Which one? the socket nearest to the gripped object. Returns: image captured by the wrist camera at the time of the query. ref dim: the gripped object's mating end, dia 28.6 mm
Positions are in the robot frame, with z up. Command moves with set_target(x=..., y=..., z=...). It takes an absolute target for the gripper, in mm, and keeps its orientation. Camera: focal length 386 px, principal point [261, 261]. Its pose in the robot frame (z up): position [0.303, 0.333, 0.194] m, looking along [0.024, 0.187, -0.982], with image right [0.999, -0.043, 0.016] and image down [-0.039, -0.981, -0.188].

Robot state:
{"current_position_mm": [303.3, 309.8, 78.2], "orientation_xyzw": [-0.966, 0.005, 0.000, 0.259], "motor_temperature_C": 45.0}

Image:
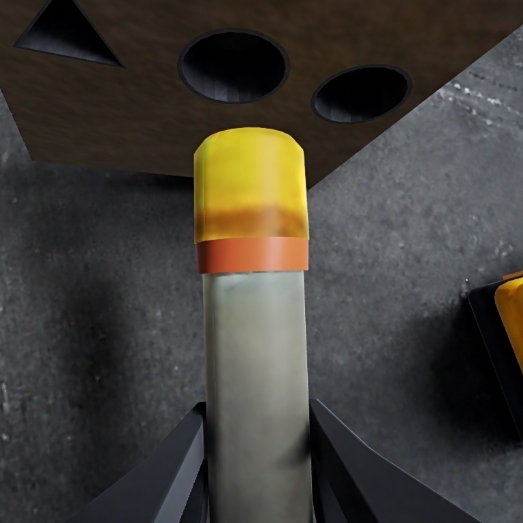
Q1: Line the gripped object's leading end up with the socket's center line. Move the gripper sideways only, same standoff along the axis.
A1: set_target(x=300.1, y=309.8, z=71.8)
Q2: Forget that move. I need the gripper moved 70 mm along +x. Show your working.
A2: Now at [303.3, 309.8, 78.2]
Move by [70.0, 0.0, 0.0]
x: 303.3 + 70.0 = 373.3
y: 309.8 + 0.0 = 309.8
z: 78.2 + 0.0 = 78.2
Final answer: set_target(x=373.3, y=309.8, z=78.2)
